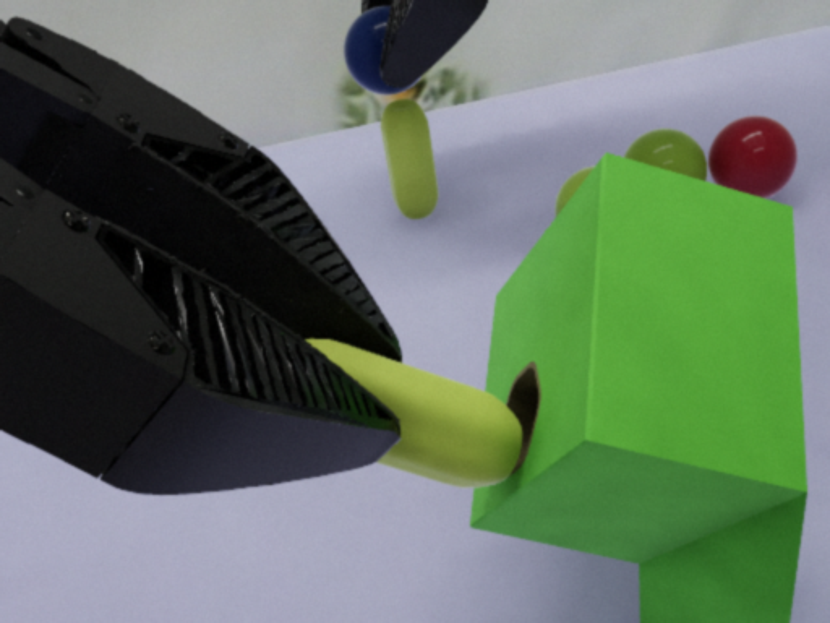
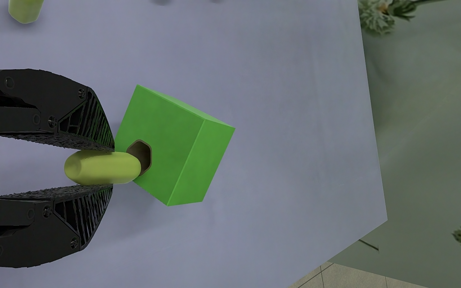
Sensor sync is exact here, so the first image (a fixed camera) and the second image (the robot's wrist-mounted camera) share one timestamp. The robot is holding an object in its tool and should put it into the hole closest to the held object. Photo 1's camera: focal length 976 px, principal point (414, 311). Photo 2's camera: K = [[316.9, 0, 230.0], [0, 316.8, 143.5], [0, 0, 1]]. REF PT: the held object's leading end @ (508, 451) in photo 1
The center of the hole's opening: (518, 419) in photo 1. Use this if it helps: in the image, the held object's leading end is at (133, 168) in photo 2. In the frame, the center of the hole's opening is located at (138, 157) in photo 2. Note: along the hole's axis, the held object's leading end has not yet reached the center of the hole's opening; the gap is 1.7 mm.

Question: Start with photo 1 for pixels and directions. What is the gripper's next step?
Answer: Swing the object's rear end 5 degrees toward the bottom of the picture and 5 degrees further from the camera, pivoting on its leading end. Move the object 7.0 mm toward the top of the picture and 3.6 mm further from the camera. Then push it straight in.

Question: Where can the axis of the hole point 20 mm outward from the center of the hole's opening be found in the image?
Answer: (430, 398)

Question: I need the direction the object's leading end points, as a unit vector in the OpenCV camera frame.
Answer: [0.91, 0.32, 0.25]

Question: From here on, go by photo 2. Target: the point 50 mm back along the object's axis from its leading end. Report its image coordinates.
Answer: (76, 167)

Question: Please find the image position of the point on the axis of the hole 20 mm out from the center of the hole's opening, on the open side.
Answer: (116, 156)

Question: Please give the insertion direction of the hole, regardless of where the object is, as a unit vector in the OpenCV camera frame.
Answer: [0.45, 0.09, 0.89]

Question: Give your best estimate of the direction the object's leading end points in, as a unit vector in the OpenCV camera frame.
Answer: [0.34, 0.08, 0.94]

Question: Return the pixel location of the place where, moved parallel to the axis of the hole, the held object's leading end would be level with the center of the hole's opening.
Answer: (135, 168)

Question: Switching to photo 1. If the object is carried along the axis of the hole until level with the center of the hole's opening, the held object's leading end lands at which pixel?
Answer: (516, 453)
